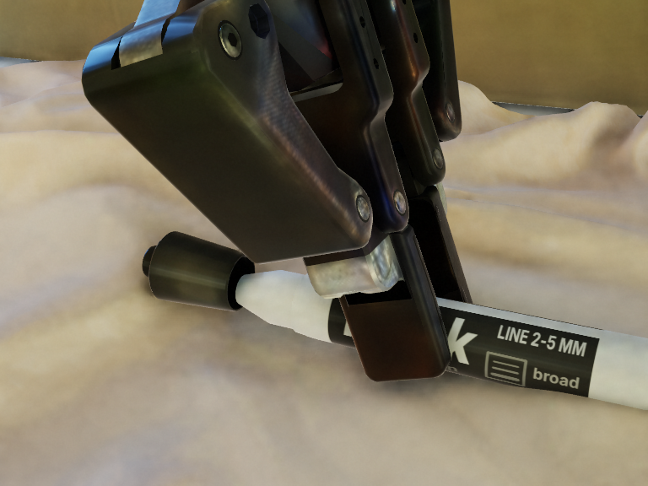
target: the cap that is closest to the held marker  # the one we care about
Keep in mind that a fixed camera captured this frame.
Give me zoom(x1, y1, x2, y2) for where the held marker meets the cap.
zoom(180, 170, 370, 360)
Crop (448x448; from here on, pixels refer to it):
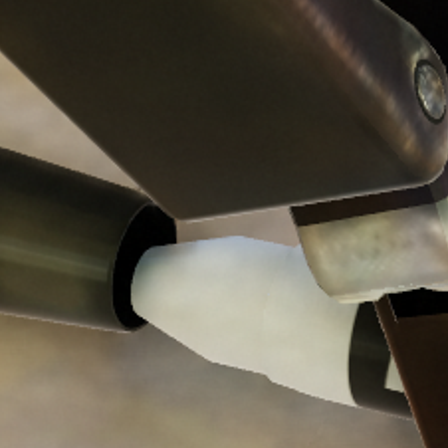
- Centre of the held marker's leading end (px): (148, 281)
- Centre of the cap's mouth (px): (144, 265)
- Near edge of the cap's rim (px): (115, 258)
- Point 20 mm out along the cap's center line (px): (303, 303)
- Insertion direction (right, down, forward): [-0.91, -0.19, 0.37]

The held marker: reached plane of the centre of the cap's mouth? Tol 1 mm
Yes
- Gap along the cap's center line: 1 mm
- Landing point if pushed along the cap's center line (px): (144, 280)

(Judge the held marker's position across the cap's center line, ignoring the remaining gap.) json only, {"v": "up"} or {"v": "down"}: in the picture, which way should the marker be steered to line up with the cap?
{"v": "up"}

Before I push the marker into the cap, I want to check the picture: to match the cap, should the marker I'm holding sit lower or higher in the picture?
higher

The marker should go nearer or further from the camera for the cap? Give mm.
Nearer, 1 mm.
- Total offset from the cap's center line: 2 mm
